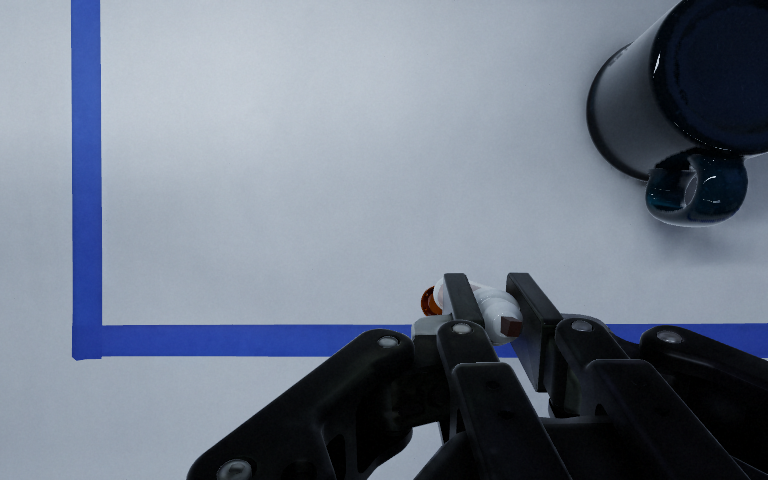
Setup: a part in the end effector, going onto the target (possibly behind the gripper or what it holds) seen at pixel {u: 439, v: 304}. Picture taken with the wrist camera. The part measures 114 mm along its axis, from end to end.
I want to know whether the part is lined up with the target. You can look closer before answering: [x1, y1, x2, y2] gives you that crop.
[410, 240, 510, 340]
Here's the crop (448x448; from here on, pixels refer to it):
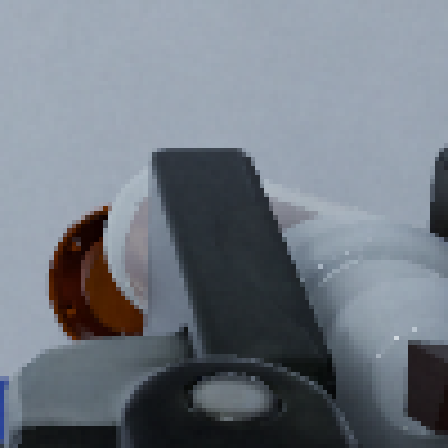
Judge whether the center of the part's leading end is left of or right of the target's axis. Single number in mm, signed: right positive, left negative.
6
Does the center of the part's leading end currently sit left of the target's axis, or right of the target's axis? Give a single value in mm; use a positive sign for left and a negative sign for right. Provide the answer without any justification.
-6
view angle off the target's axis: 7°
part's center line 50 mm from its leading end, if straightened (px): [221, 298]
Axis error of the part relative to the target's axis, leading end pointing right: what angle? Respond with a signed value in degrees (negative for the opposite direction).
-5
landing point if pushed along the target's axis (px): [183, 235]
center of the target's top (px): [131, 290]
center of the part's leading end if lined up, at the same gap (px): [133, 295]
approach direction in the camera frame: [0.07, 0.01, 1.00]
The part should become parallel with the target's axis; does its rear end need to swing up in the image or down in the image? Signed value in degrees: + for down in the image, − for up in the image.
1
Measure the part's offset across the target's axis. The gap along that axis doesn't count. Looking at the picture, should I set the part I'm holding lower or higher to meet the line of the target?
lower
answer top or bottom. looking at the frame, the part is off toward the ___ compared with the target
top
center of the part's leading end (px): [185, 240]
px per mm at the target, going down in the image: 9.2
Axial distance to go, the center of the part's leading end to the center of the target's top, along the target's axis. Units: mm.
Can't tell exactly when looking along the axis: about 0 to 18 mm. A side view would settle it.
